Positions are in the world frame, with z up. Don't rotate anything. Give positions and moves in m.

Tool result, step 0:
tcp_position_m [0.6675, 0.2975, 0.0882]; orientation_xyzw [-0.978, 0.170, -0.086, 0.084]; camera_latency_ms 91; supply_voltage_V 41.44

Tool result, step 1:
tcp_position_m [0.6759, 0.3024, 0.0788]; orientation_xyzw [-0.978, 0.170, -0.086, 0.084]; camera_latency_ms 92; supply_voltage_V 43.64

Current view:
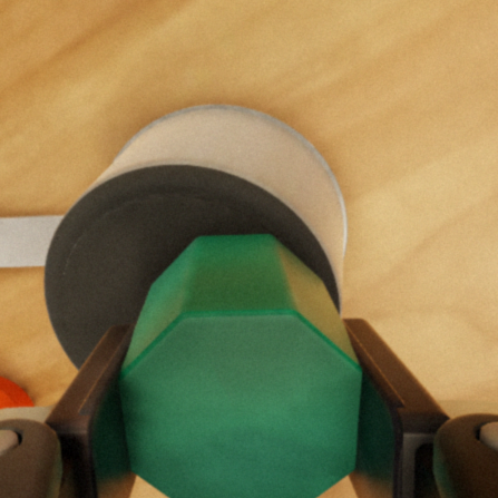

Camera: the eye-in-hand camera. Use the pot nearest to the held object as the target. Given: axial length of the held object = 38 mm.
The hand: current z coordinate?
0.0788
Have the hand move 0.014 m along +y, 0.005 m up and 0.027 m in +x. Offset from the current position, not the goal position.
[0.0270, 0.0140, 0.0050]
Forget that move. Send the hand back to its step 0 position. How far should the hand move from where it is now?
[-0.0084, -0.0049, 0.0094]
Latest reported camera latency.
92 ms
